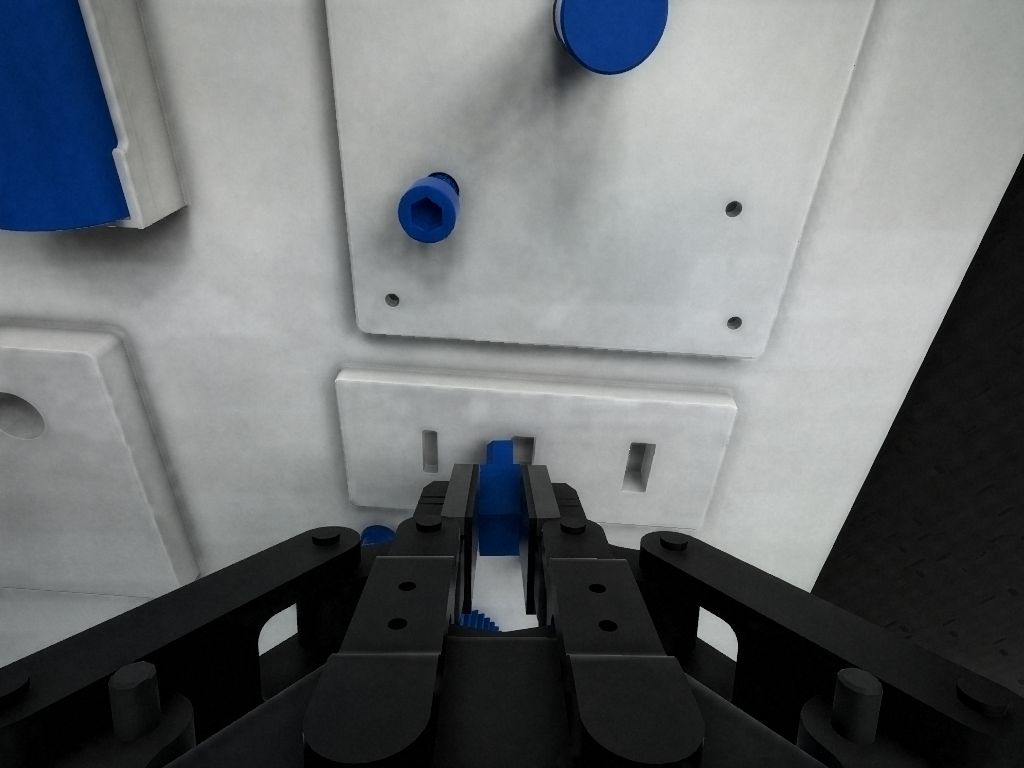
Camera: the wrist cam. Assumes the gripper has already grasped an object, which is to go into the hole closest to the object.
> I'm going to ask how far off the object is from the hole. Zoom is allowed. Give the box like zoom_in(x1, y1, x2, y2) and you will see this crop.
zoom_in(440, 360, 620, 540)
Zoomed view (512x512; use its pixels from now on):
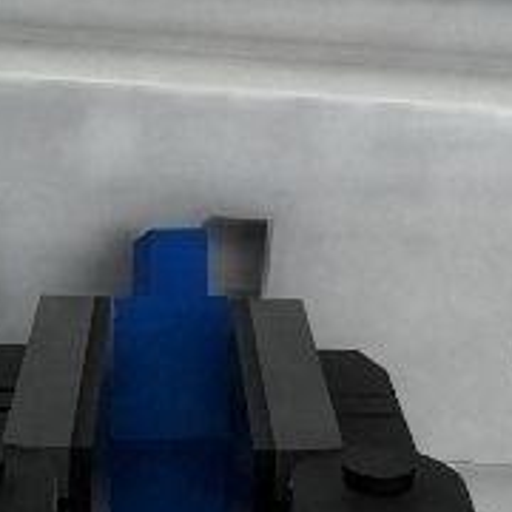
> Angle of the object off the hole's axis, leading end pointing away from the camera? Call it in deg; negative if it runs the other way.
-12
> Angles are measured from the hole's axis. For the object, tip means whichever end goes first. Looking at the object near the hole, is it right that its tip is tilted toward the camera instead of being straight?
Yes
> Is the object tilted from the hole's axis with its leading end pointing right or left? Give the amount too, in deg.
4 deg left
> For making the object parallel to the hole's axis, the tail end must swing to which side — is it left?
yes
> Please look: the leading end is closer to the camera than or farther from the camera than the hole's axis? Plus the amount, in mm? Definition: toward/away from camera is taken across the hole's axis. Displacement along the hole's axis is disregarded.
3 mm closer
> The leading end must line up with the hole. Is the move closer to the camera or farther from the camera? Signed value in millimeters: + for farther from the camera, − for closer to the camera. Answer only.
3
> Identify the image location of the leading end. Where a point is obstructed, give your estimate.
(171, 279)
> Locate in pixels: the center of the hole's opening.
(220, 286)
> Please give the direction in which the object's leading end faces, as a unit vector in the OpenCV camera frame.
[-0.01, -0.70, 0.71]
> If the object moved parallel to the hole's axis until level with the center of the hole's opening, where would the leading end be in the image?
(172, 261)
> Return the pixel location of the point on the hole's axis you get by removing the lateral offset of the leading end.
(219, 304)
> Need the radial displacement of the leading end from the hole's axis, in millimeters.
6
